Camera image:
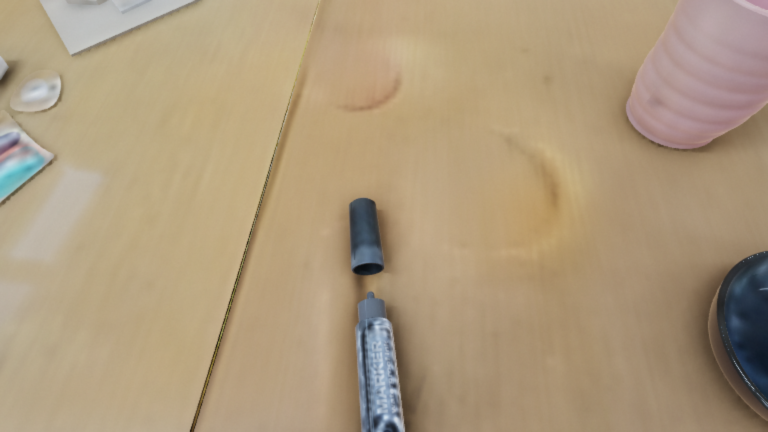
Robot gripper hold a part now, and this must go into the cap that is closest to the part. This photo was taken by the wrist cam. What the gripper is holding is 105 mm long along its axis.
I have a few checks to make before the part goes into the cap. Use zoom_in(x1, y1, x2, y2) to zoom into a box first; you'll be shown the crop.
zoom_in(310, 250, 460, 400)
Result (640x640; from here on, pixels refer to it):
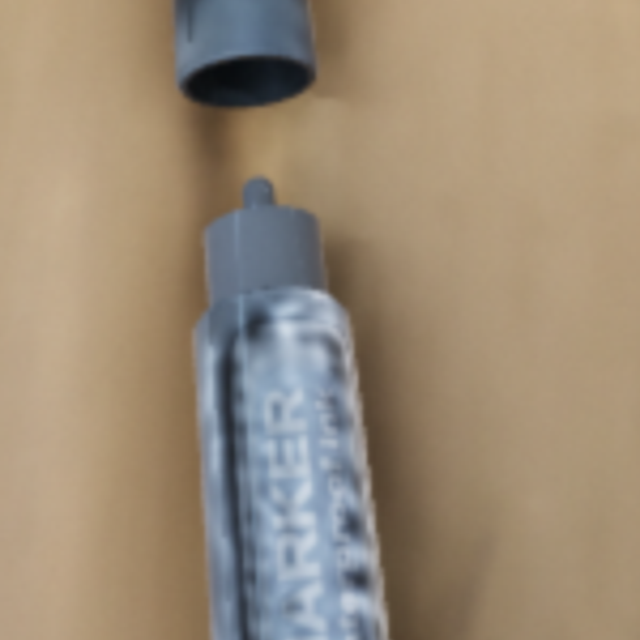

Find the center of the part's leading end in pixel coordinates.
(257, 177)

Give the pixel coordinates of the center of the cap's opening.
(248, 82)

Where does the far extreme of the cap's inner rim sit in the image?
(250, 105)

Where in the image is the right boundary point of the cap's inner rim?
(309, 76)

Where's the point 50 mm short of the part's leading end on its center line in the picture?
(294, 590)

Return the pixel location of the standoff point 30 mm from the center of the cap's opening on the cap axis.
(269, 308)

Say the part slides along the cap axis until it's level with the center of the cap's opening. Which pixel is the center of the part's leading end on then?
(248, 80)

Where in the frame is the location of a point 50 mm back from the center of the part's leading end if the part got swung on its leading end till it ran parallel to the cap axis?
(296, 599)

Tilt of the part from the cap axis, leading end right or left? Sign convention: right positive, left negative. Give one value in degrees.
0

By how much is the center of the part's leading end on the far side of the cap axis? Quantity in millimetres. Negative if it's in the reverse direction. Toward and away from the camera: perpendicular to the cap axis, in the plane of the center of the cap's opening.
-1

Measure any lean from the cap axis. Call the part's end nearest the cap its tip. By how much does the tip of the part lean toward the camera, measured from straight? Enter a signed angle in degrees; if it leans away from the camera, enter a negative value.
-6°
